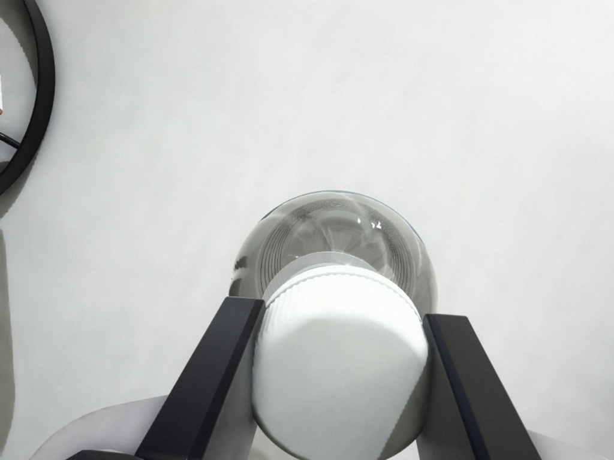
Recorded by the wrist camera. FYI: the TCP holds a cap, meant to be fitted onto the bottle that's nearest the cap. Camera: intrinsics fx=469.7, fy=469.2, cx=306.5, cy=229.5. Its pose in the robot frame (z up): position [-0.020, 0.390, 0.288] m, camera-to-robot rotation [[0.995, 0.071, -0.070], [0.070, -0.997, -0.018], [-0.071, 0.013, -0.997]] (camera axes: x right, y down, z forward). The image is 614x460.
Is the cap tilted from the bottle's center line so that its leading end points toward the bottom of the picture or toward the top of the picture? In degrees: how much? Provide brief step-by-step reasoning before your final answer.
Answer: Leading end at (339, 343)
10 mm back along its center line: (339, 375)
If it were straight, that would be at (339, 359)
The difference has a component of 16.4 px toward the bottom of the picture
At about 6.2 px/mm, that's 16.4 / 6.2 = 2.6 mm
Its tail end leans asin(2.6 / 10) = 15° that way, so its leading end points toward the top of the picture
Answer: up, 15 deg
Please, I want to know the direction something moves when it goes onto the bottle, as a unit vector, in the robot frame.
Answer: [0.00, 0.00, -1.00]
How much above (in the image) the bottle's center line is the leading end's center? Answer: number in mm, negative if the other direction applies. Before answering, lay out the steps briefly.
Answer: Leading end at (339, 343), bottle at (328, 322)
Gap along the axis ≈ 20.5 mm
Pushed straight on, it lands at (339, 320)
Its miss has a component of 2.5 px toward the top of the picture
Scale that way ≈ 4.43 px/mm
Offset = 2.5 / 4.43 = 0.6 mm
Answer: 0.6
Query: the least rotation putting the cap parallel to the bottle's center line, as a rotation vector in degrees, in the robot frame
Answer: [-15, -2, 0]
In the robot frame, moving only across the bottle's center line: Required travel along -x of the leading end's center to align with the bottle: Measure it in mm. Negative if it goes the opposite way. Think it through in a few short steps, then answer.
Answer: Move right ≈ -2.5 mm, along [1.00, 0.07, 0.00]
Move toward the bottom of the picture ≈ 0.6 mm, along [0.07, -1.00, 0.00]
x: -2.5 × 1.0 + 0.6 × 0.07 = -2.5 mm
Answer: 2.5
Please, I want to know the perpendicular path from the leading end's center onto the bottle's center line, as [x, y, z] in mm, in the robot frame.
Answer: [-2.5, -0.7, 0.0]
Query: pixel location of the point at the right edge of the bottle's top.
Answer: (400, 323)
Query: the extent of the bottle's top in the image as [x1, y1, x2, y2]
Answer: [257, 251, 400, 393]
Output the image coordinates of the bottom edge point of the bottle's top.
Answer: (328, 394)
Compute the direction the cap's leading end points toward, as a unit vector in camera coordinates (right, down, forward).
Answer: [0.06, -0.28, 0.96]
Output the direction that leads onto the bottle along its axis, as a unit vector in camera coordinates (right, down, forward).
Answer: [0.07, -0.01, 1.00]
